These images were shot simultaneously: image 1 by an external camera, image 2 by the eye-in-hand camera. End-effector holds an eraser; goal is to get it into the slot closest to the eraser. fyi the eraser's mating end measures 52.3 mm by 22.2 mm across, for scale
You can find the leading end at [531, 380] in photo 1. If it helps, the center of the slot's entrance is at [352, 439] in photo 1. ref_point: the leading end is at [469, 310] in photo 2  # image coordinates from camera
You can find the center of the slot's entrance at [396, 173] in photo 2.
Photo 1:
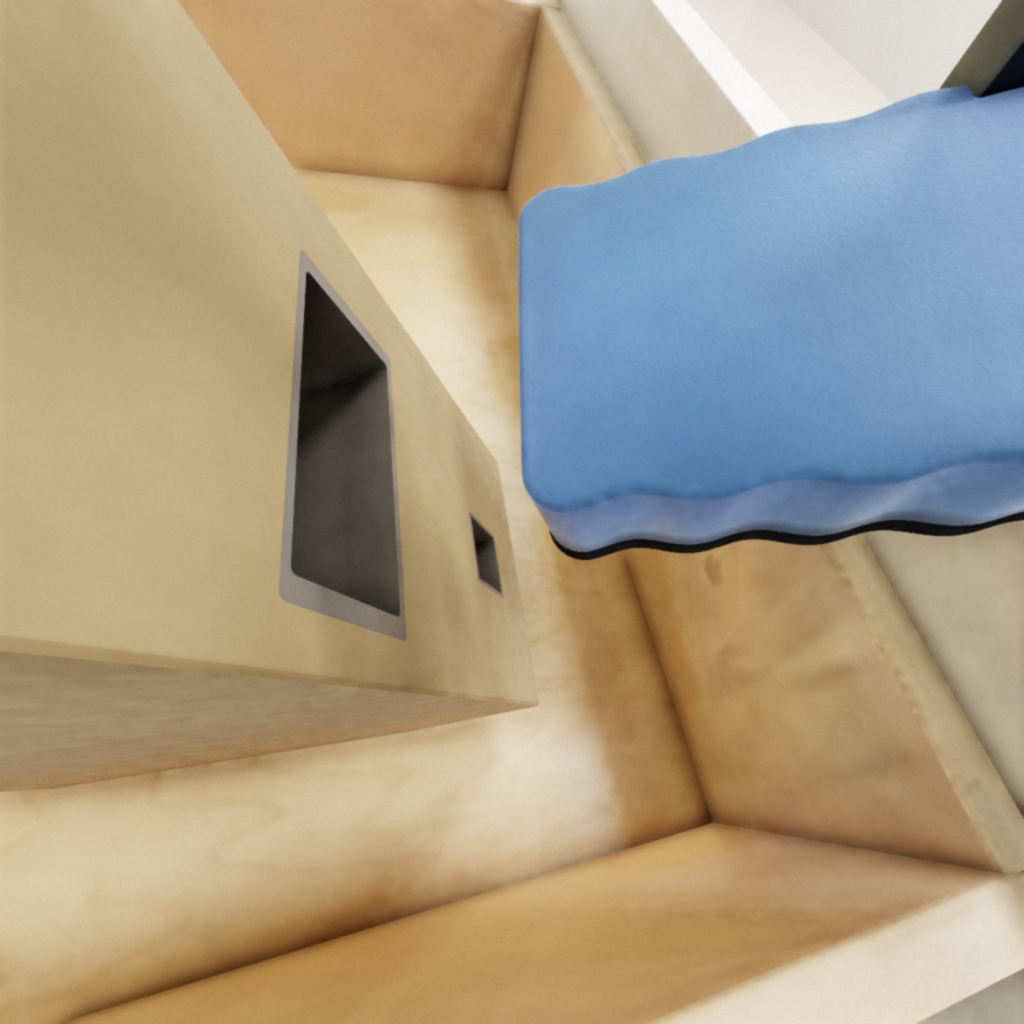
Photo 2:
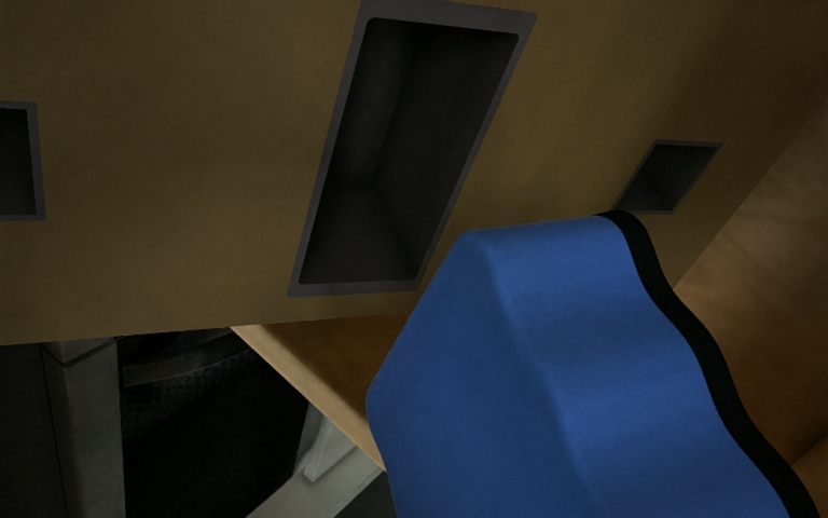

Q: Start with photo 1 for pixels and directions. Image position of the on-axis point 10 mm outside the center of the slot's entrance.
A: [406, 421]
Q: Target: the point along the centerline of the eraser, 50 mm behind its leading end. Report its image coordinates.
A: [911, 320]
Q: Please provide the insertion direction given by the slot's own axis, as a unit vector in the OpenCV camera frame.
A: [-0.94, 0.27, 0.21]
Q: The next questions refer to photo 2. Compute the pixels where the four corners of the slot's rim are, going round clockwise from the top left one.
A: [369, 13], [520, 34], [415, 279], [296, 286]
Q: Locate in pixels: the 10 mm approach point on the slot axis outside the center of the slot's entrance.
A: [416, 212]
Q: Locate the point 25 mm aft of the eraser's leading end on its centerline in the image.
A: [541, 478]
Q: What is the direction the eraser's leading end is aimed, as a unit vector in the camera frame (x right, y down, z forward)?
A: [-0.33, -0.82, 0.47]
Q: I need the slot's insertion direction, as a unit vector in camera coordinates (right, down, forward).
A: [-0.34, -0.71, 0.62]
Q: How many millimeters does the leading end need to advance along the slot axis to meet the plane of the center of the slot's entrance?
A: 31.3 mm
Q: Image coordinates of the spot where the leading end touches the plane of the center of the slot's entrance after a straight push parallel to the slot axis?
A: [399, 174]
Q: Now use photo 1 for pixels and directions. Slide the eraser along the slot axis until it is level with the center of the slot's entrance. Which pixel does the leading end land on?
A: [354, 442]
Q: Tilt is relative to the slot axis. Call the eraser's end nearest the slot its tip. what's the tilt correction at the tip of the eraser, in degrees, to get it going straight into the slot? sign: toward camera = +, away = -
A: +5°
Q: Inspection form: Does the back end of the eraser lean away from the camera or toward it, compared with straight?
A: The back end leans 5° toward the camera.
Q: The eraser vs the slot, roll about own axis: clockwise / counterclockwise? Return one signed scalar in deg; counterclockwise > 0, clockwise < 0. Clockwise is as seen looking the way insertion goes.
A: 4
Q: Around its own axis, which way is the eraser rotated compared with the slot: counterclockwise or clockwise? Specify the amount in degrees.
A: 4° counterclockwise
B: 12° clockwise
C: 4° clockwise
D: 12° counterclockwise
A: A
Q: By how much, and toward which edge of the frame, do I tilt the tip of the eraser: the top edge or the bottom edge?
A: 10° toward the bottom edge
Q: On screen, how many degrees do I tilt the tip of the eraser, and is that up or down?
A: 10°, down
